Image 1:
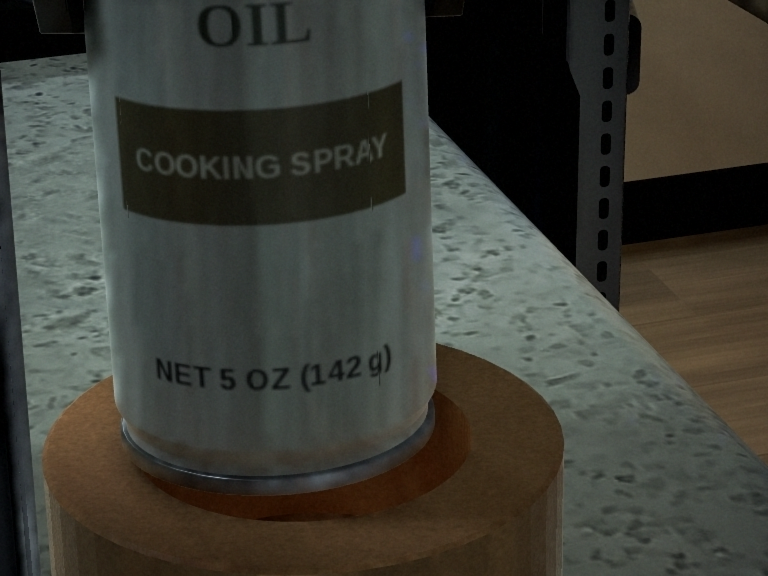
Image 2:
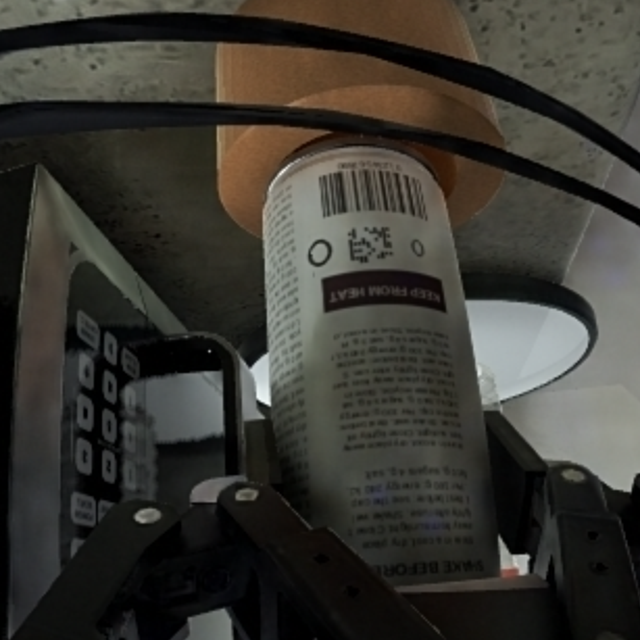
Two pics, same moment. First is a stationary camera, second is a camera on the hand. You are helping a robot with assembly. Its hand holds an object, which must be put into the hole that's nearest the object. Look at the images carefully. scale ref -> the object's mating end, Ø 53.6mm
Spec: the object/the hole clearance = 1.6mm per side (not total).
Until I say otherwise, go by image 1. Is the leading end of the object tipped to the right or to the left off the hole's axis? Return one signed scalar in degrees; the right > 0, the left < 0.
1

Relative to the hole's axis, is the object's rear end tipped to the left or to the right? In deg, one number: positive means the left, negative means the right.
1

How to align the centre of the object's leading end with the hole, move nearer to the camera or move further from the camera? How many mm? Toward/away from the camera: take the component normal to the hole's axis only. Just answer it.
1.1 mm further

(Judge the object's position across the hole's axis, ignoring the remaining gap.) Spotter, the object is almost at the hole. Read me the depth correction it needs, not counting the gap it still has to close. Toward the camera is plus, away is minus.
-1.1 mm

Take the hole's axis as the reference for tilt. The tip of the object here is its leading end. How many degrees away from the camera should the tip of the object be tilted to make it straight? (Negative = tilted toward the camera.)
4°

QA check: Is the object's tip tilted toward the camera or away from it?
The tip is tilted 4° toward the camera.
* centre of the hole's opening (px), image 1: [303, 437]
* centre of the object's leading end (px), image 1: [278, 429]
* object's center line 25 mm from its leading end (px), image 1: [270, 289]
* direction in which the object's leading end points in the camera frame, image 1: [0.04, 0.93, 0.36]
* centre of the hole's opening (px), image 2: [364, 185]
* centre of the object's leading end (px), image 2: [351, 194]
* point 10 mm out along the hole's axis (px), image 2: [369, 213]
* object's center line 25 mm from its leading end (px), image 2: [360, 264]
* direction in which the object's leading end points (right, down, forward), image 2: [-0.03, -0.94, 0.33]
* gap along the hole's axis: 2.4 mm
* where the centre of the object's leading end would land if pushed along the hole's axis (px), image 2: [350, 187]
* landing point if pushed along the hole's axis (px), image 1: [278, 441]
